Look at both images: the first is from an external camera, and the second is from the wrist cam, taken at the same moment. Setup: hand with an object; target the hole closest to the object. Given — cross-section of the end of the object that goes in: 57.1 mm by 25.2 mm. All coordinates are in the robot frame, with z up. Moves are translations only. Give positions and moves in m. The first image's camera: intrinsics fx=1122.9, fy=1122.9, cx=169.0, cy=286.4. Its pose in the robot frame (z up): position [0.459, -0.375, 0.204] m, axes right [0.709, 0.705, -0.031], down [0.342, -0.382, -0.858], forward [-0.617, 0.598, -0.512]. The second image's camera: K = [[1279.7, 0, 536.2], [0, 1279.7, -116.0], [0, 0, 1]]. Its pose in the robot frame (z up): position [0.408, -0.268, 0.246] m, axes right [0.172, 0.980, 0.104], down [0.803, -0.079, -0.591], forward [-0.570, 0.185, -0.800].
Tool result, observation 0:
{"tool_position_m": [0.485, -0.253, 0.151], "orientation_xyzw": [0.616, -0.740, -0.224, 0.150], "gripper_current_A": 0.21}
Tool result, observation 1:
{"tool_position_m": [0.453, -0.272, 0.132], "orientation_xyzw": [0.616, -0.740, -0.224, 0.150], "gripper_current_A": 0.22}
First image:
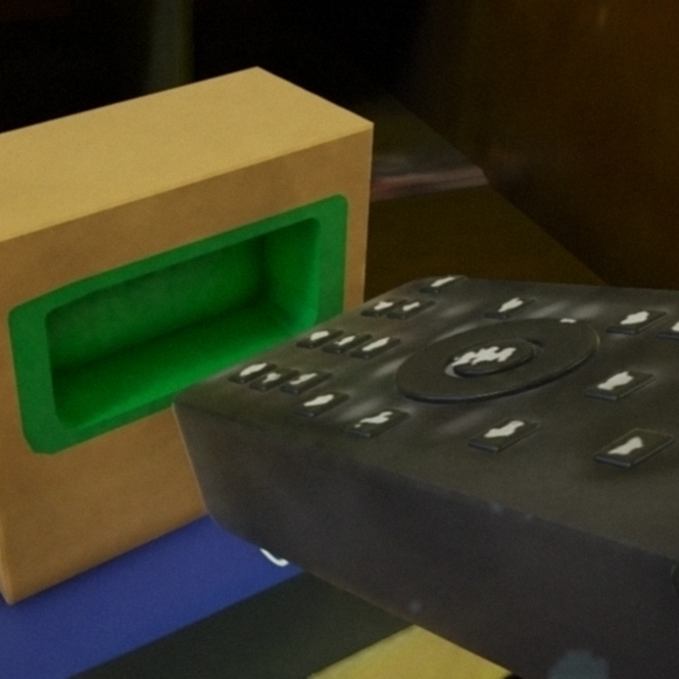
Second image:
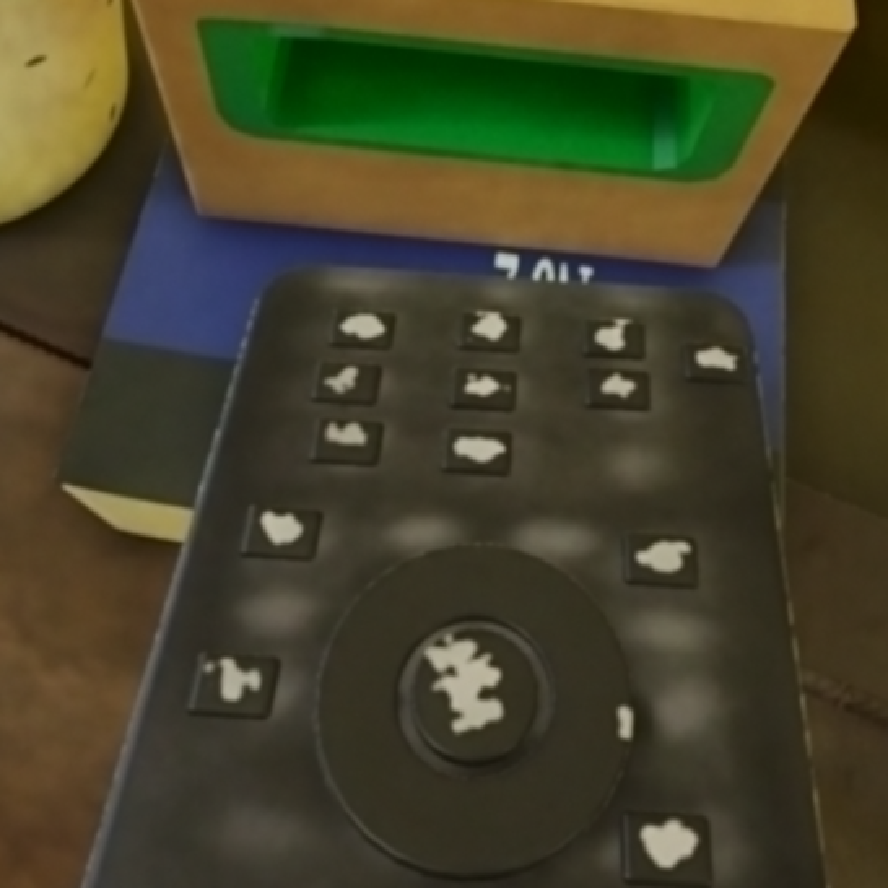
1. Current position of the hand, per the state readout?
[0.453, -0.272, 0.132]
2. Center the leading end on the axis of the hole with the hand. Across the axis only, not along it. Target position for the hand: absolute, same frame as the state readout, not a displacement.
[0.452, -0.278, 0.132]
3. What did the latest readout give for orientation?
[0.616, -0.740, -0.224, 0.150]
